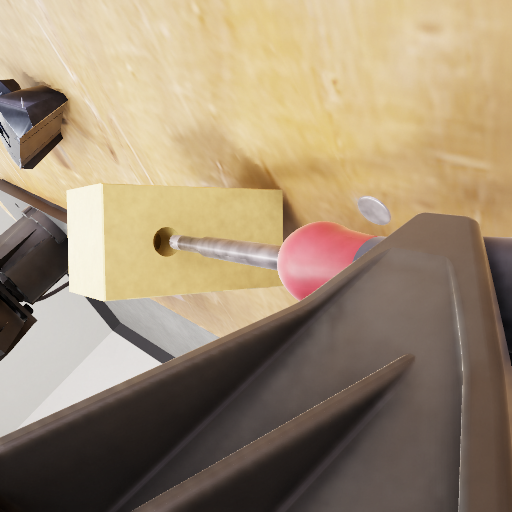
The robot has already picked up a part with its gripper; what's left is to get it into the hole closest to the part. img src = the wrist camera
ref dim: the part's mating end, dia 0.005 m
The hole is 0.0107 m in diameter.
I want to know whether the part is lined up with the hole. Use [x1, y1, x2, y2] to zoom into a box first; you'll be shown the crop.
[130, 170, 240, 280]
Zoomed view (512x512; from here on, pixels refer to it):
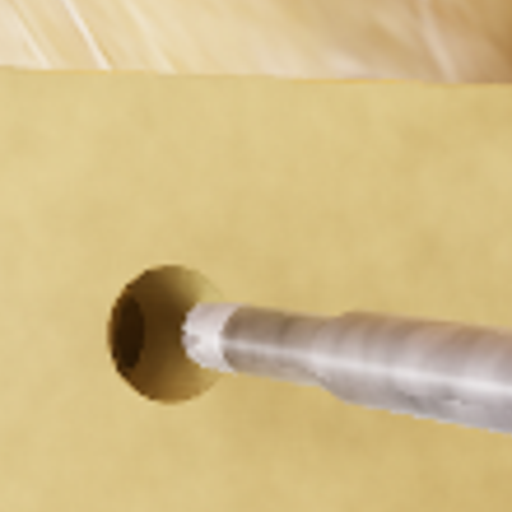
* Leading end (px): (189, 330)
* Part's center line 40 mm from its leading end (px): (450, 371)
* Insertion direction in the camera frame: [-0.57, -0.03, 0.82]
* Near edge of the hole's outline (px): (107, 332)

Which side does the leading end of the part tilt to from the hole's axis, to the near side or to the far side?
Far side
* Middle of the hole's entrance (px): (171, 334)
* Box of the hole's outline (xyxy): [107, 265, 234, 403]

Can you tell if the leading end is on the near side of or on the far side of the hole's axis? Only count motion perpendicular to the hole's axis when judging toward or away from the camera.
Near side

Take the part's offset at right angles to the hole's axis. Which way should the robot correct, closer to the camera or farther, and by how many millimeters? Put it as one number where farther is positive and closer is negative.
+2.7 mm
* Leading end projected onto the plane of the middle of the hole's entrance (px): (139, 329)
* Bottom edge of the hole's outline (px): (170, 403)
